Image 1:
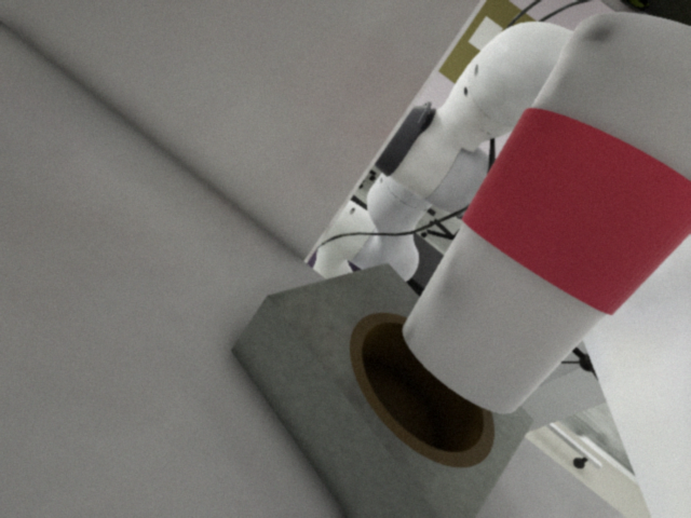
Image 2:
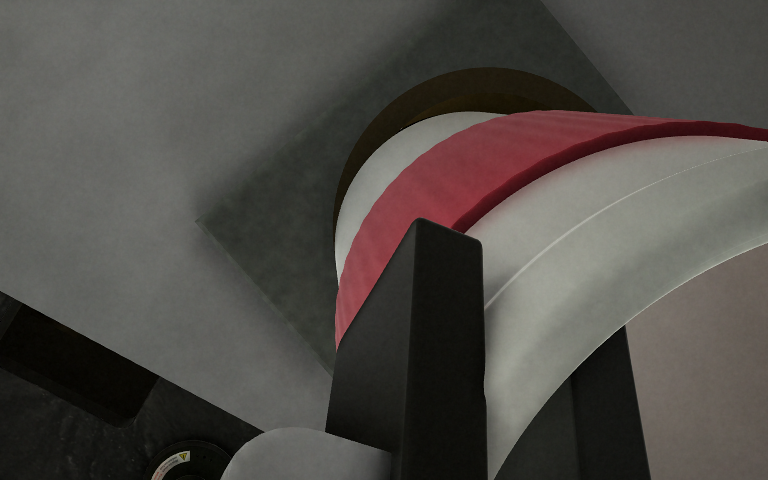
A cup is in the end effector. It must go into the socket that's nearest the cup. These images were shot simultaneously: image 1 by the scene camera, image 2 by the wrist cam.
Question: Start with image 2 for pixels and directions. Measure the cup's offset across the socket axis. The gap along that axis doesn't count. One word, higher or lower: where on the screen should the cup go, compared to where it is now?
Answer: higher

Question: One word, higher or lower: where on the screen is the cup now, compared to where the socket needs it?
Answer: lower

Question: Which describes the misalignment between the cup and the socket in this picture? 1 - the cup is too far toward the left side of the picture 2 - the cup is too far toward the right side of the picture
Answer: 1

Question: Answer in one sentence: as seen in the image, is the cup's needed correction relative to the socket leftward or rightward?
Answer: Its needed correction is rightward.

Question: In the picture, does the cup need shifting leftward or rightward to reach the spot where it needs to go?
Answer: It needs shifting rightward.

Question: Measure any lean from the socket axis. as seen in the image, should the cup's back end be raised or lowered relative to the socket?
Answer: it should be raised.
